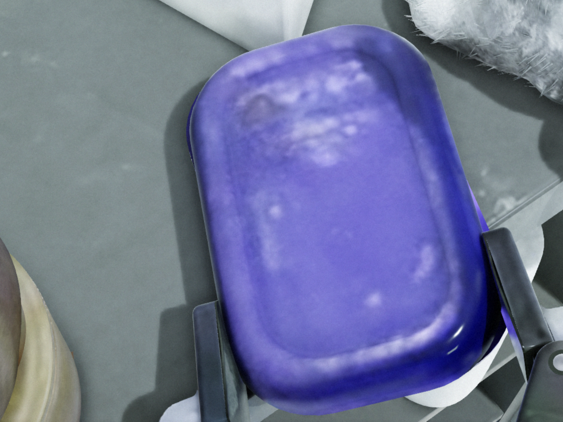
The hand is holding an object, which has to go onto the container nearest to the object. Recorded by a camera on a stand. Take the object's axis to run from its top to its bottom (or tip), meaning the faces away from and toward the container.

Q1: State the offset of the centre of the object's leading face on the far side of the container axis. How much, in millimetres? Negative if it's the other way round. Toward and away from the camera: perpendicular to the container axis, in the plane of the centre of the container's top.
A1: -4.3
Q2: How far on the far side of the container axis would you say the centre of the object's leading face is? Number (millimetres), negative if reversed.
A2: -4.3
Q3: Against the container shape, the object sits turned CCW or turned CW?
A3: CW
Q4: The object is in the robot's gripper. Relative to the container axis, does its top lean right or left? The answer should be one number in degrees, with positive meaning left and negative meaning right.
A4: 10
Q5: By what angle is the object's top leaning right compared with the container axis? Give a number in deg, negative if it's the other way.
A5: -10
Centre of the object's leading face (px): (334, 208)
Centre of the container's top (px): (340, 205)
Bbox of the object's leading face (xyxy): [192, 32, 498, 415]
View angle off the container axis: 24°
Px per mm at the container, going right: 3.6
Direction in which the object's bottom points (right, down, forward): [0.24, 0.43, 0.87]
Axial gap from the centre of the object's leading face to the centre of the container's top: 7.7 mm
